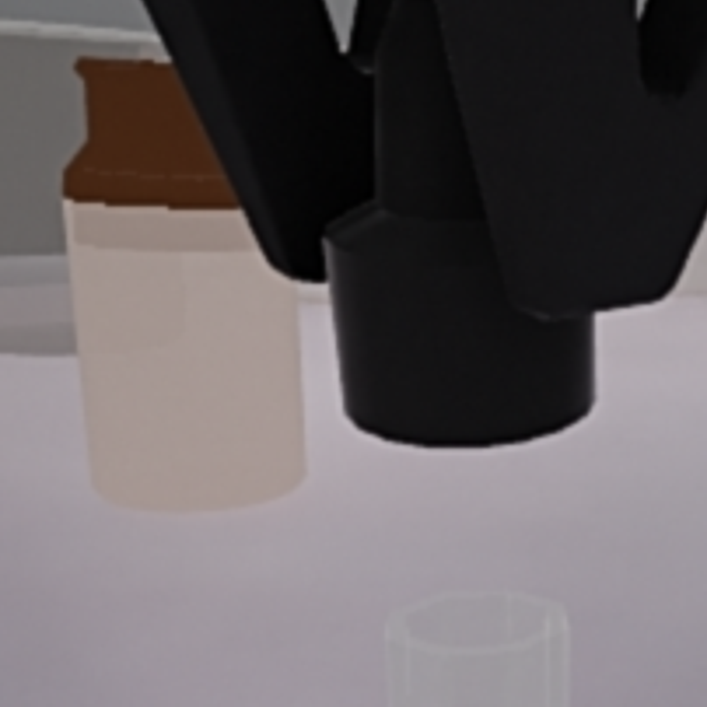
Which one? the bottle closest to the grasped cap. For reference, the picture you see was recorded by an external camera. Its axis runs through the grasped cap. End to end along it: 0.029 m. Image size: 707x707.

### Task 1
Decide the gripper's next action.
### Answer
Swing the grasped cap's upper end 3° right and 9° to the far side, pivoting on its lower end. Shift the grasped cap 3.5 mm to the near side. Then push it straight on.
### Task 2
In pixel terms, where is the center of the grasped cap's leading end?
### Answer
(473, 400)
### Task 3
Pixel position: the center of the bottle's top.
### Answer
(476, 619)
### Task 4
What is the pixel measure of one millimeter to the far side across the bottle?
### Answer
4.9
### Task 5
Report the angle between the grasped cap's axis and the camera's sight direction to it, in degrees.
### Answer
69°
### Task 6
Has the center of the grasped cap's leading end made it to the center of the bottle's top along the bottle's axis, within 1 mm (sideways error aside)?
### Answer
No
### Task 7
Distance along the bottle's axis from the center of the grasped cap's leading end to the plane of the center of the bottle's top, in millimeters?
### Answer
16.3 mm
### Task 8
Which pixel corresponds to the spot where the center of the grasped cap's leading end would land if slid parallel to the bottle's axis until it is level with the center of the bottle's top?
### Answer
(476, 603)
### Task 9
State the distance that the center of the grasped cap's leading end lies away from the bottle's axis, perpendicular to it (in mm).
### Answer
3.5 mm
